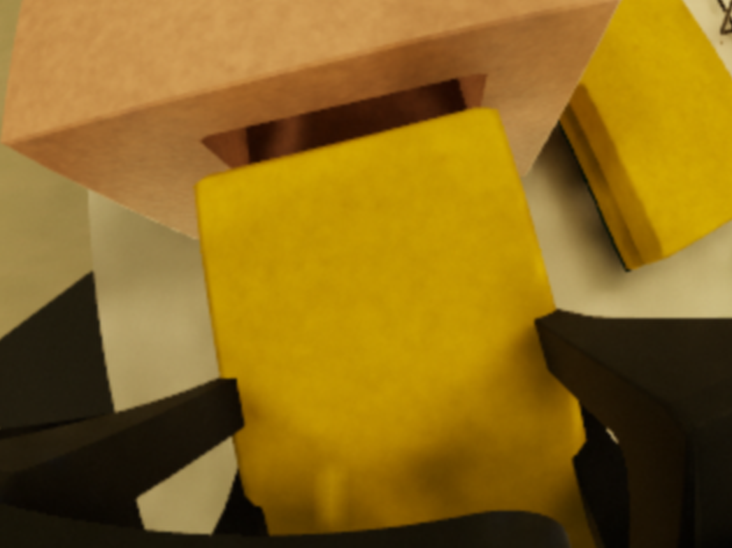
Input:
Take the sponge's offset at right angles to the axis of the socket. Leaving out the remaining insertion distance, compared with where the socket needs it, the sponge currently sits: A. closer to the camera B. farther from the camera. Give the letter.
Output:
A

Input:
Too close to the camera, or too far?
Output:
Too close.

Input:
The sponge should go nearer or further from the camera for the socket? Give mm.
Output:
Further, 6.0 mm.
